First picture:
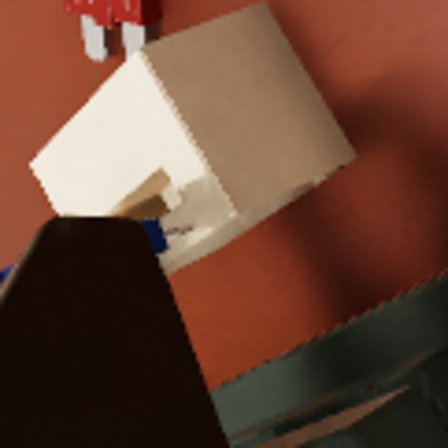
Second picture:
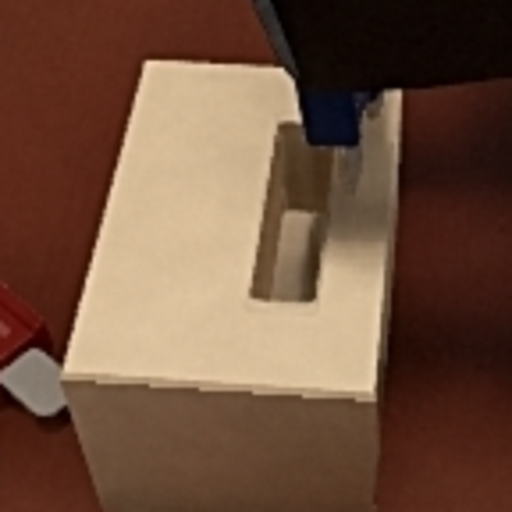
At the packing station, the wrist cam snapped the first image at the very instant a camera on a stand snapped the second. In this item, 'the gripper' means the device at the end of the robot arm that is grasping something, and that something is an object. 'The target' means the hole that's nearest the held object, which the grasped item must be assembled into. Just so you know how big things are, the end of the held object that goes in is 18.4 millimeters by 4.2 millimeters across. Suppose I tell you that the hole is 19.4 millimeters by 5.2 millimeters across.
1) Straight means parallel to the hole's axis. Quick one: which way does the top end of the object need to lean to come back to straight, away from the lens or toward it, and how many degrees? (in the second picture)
Toward the lens, 7.2°

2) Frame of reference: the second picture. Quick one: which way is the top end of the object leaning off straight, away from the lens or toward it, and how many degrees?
Away from the lens, 7.2°

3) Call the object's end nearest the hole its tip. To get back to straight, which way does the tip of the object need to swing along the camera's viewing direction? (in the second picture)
Away from the camera

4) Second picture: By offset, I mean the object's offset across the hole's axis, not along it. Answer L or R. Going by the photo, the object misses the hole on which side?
R

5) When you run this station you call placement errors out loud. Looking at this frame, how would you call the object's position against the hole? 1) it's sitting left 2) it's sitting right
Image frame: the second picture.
2

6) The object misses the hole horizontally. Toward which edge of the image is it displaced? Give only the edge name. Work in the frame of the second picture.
right

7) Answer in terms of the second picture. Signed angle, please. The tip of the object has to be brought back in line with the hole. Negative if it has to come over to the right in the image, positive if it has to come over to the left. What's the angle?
6.3°

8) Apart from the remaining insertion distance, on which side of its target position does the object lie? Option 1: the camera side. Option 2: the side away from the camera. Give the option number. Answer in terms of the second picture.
2

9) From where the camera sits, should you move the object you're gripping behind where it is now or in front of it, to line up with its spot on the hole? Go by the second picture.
In front

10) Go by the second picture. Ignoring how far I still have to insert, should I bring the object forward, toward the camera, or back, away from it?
I should bring it forward.

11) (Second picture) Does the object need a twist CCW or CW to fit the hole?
It needs a 6.9° twist CCW.

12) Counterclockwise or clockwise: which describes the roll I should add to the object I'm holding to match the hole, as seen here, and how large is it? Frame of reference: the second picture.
Counterclockwise, 6.9°.
